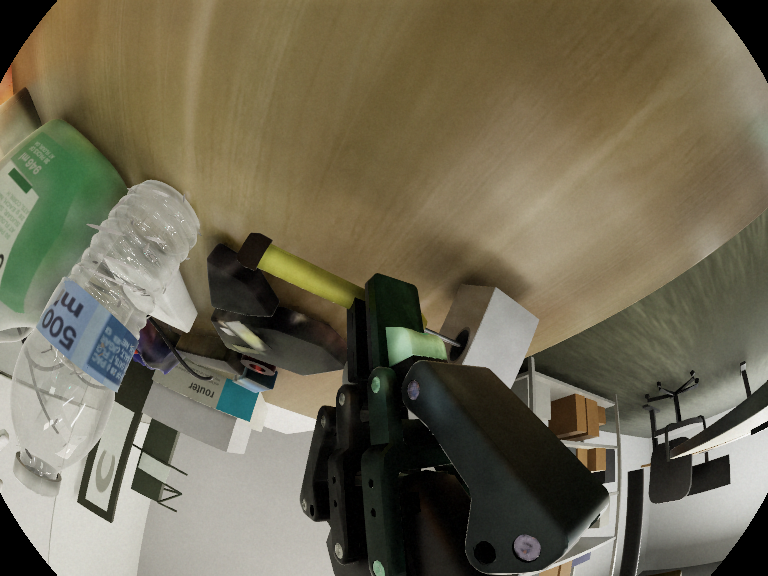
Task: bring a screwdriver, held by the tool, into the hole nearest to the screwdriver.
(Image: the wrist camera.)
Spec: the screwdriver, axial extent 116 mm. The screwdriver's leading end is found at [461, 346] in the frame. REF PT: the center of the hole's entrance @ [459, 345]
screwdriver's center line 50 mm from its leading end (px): [384, 311]
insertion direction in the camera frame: [0.82, 0.45, 0.36]
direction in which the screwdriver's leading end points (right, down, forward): [0.82, 0.41, 0.41]

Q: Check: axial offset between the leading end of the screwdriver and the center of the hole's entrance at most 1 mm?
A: yes
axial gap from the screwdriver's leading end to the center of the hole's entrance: 0.1 mm
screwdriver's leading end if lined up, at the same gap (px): [458, 345]
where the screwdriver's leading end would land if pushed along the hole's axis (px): [462, 346]

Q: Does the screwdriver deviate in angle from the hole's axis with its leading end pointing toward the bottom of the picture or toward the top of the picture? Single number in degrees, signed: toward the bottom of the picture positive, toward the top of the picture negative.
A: -2

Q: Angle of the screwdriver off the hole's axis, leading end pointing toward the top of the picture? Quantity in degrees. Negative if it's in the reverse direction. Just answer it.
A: 2

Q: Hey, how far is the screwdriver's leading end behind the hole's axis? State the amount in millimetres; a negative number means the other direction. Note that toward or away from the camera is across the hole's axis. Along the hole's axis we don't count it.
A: -2.6

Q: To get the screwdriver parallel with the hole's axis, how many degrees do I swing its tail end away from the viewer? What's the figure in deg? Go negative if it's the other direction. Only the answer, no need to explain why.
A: 3
